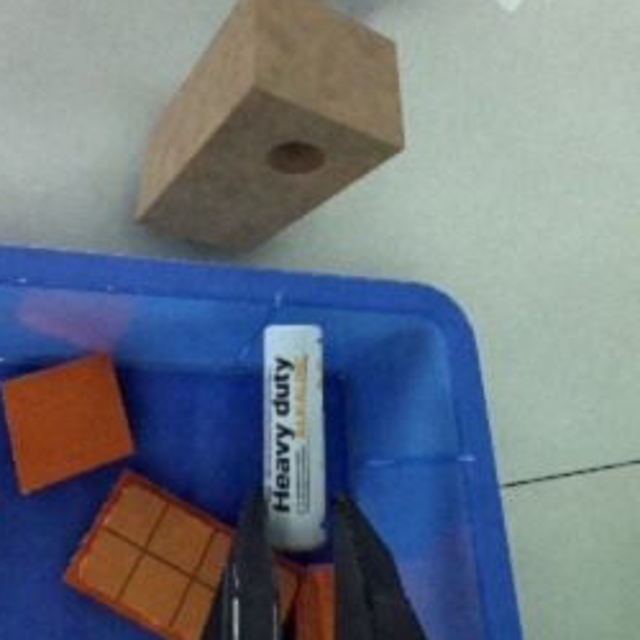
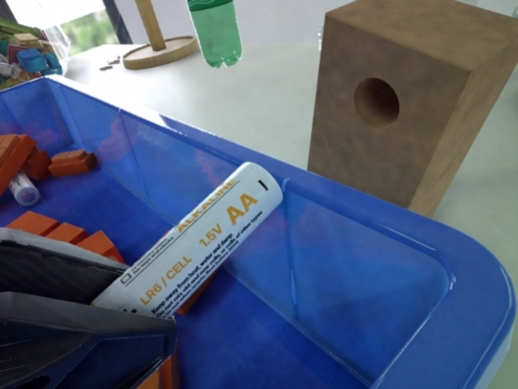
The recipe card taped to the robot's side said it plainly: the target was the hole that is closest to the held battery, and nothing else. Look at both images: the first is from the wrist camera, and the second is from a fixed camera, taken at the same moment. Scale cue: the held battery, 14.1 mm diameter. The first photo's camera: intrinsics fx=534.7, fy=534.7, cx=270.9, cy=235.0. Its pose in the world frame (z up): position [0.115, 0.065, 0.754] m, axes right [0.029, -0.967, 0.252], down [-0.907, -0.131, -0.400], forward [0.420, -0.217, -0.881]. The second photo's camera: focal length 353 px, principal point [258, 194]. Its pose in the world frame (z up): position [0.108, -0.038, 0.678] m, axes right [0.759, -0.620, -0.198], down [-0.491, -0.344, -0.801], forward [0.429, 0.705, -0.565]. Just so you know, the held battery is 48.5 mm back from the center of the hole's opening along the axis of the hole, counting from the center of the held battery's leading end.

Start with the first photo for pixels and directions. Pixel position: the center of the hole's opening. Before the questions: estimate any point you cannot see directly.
[295, 158]
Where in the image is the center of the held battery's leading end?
[292, 326]
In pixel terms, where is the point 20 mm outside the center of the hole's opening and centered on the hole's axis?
[294, 221]
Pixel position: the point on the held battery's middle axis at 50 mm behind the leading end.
[295, 547]
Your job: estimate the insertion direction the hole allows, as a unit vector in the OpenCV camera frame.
[0.03, -0.91, 0.42]
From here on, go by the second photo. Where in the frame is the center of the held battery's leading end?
[263, 181]
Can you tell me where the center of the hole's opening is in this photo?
[375, 103]
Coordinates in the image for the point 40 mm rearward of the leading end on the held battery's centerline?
[145, 296]
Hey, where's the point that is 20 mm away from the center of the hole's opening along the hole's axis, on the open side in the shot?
[333, 129]
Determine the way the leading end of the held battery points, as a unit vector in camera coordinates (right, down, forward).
[0.66, -0.65, 0.38]
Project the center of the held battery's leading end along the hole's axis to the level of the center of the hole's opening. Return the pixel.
[376, 110]
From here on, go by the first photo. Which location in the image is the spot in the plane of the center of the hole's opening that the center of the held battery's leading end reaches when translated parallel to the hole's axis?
[294, 162]
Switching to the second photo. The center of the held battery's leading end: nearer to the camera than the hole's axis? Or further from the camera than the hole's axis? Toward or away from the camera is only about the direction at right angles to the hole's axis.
Further
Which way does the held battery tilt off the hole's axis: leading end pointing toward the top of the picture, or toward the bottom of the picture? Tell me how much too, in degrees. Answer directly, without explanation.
Up, 11°
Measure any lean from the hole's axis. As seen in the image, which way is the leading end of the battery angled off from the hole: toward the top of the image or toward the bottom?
top
